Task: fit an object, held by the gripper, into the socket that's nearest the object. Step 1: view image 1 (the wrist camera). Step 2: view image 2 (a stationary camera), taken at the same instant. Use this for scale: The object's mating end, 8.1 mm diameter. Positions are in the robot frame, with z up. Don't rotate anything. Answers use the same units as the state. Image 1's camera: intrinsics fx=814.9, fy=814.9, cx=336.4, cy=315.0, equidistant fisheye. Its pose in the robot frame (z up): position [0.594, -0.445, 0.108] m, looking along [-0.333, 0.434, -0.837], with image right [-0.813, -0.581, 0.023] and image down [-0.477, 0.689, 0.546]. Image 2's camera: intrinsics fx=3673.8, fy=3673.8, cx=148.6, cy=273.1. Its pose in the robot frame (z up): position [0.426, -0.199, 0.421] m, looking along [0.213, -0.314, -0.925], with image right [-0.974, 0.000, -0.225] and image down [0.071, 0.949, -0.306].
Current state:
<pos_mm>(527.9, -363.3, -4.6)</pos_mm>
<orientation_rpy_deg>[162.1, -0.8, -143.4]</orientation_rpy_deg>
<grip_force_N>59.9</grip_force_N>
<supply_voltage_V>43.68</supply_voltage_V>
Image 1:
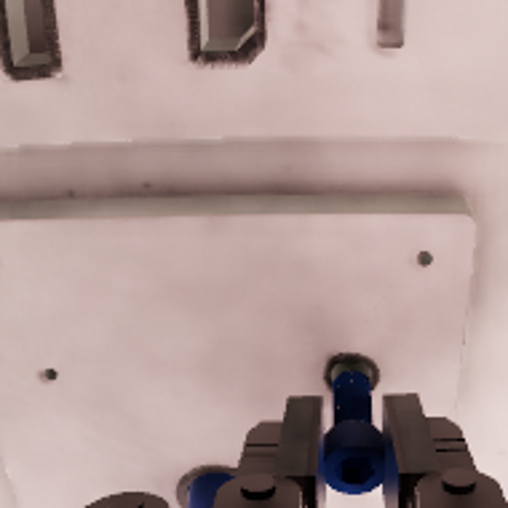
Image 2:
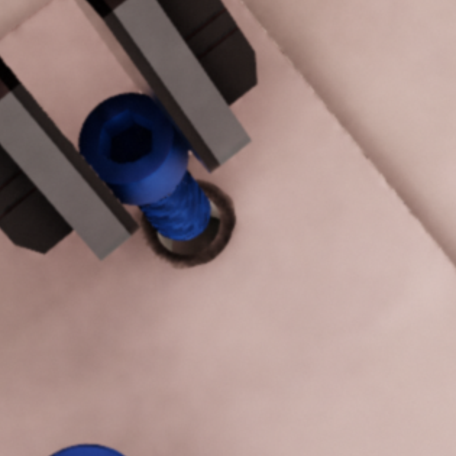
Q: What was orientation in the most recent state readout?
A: [162.1, -0.8, -143.4]

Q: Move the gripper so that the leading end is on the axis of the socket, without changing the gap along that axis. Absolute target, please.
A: (527.8, -363.0, -4.6)
